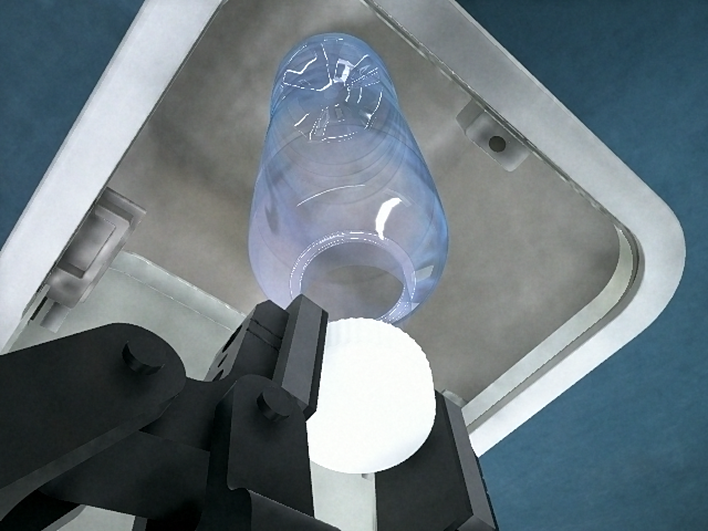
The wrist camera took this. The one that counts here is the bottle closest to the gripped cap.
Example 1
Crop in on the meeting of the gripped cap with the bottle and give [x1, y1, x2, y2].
[250, 160, 550, 460]
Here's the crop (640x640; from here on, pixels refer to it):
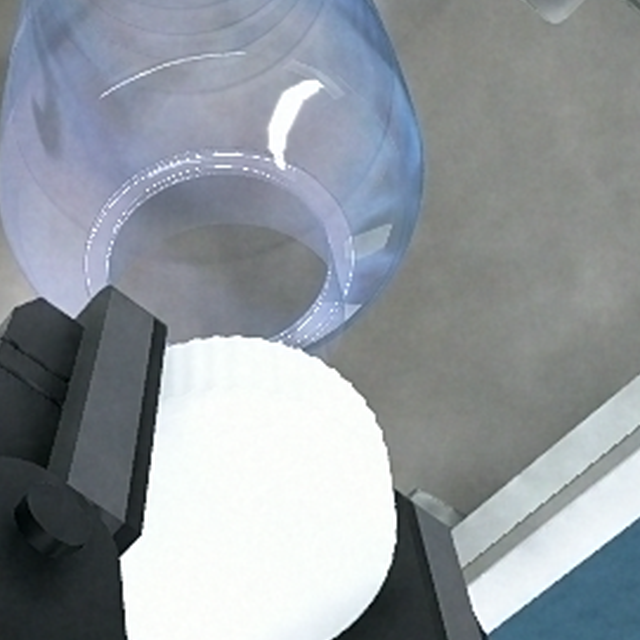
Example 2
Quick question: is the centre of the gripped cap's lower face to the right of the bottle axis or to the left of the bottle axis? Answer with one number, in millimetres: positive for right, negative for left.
-1.2
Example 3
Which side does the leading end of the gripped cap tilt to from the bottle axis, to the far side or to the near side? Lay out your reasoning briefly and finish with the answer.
Leading end at (230, 474)
10 mm back along its center line: (229, 535)
If it were straight, that would be at (237, 550)
The difference has a component of 14.3 px to the near side
At about 7.5 px/mm, that's 14.3 / 7.5 = 1.9 mm
Its rear end leans asin(1.9 / 10) = 11° that way, so its leading end points to the far side
Answer: Far side
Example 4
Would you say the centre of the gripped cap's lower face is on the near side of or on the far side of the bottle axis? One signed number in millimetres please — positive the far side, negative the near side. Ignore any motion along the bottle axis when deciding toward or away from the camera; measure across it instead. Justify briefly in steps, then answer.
Leading end at (230, 474), bottle at (220, 270)
Gap along the axis ≈ 23.9 mm
Pushed straight on, it lands at (216, 329)
Its miss has a component of 58.1 px to the far side
Scale that way ≈ 7.02 px/mm
Offset = 58.1 / 7.02 = 8.3 mm
Answer: 8.3
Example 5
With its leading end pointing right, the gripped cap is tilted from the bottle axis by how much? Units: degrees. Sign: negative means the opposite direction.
3
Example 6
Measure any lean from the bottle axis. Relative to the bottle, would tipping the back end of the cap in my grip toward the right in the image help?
Yes
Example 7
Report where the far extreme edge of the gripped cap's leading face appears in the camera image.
(242, 602)
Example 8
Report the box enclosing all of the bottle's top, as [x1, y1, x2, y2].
[83, 151, 355, 376]
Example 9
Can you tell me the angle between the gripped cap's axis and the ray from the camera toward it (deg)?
33
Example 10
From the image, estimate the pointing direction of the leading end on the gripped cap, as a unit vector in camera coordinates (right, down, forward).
[0.01, -0.38, 0.93]
